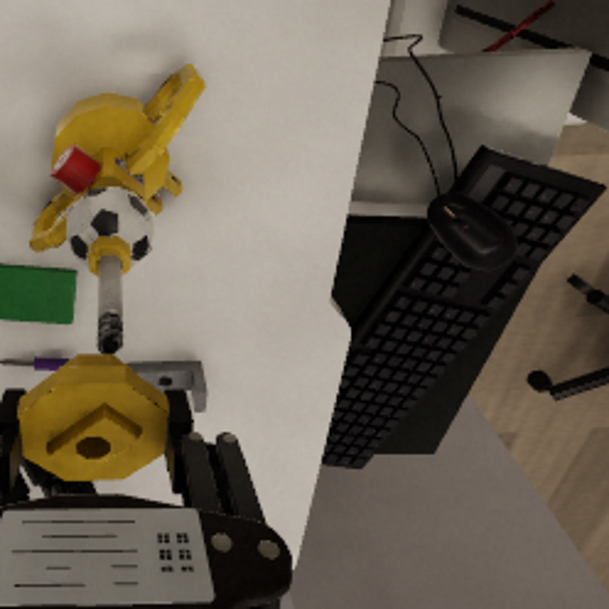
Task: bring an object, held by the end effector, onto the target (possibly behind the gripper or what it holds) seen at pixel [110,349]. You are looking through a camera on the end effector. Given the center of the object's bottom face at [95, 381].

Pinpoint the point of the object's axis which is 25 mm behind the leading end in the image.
[93, 443]

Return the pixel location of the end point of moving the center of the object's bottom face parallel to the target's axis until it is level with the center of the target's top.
[95, 355]

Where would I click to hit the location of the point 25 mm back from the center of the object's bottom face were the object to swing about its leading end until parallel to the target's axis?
[93, 444]

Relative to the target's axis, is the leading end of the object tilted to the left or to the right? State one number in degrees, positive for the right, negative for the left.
0.0

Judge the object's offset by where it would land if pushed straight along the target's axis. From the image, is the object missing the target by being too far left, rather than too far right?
Yes

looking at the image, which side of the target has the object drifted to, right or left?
left
